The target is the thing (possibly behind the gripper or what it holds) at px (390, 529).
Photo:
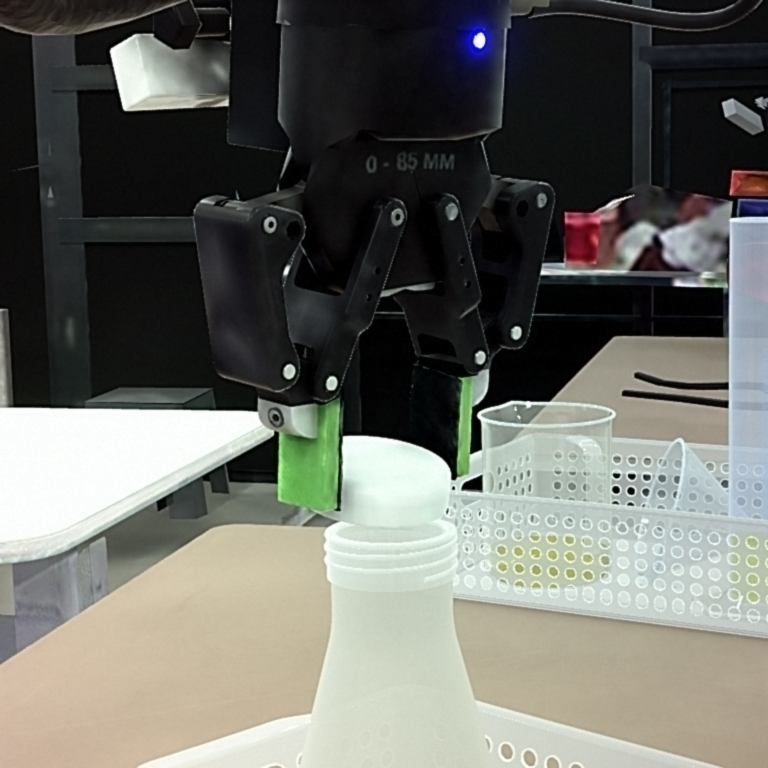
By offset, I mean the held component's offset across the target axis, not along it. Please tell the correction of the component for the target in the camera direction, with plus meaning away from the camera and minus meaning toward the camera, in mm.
-10.8 mm

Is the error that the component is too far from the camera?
Yes

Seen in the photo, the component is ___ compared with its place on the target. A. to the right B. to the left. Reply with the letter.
B

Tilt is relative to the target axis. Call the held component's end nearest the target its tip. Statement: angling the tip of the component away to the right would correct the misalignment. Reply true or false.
true

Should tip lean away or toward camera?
toward
